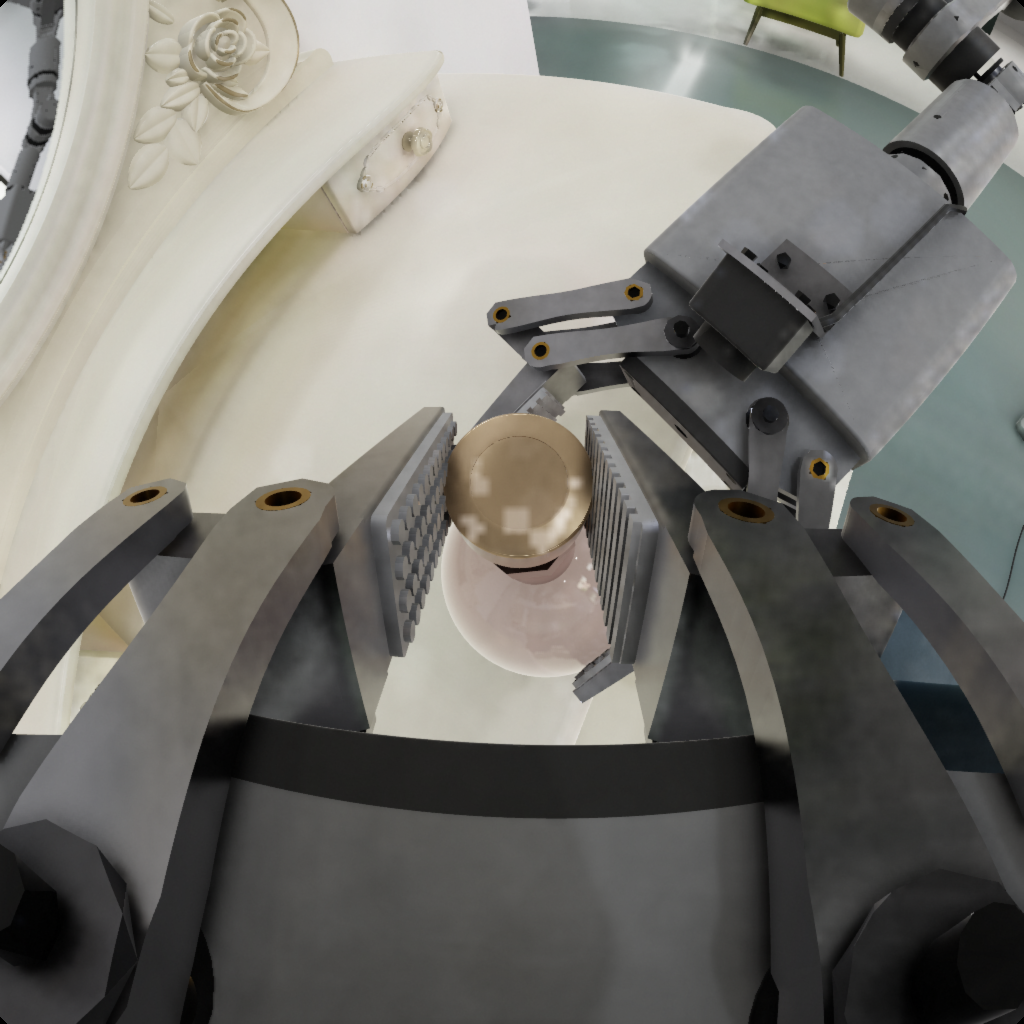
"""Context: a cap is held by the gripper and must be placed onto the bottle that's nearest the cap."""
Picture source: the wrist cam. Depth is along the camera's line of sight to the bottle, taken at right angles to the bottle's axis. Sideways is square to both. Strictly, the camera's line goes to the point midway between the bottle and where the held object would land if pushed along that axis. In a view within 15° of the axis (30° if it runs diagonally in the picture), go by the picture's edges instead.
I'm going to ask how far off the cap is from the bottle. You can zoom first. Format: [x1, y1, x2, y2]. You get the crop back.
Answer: [390, 390, 650, 650]
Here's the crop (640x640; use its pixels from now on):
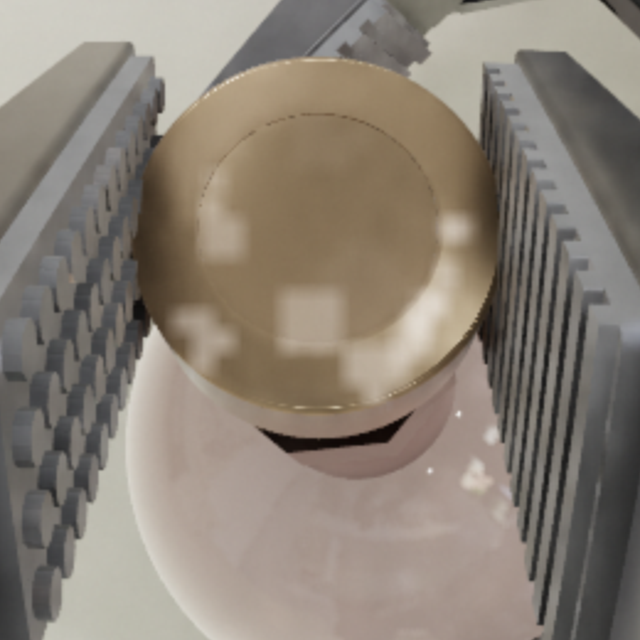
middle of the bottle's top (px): [327, 327]
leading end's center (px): [319, 274]
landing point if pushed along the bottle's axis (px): [327, 289]
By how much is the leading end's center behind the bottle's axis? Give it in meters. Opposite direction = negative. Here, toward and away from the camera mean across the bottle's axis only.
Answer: +0.0032
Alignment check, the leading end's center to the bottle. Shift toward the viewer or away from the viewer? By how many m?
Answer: 0.0032 m toward
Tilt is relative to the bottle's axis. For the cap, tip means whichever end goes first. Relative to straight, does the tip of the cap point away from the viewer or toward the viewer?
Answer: away
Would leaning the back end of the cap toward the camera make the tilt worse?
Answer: Yes
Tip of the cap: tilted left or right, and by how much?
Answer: Left by 6°
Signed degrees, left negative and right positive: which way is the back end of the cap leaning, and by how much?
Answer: +6°
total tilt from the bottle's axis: 7 deg
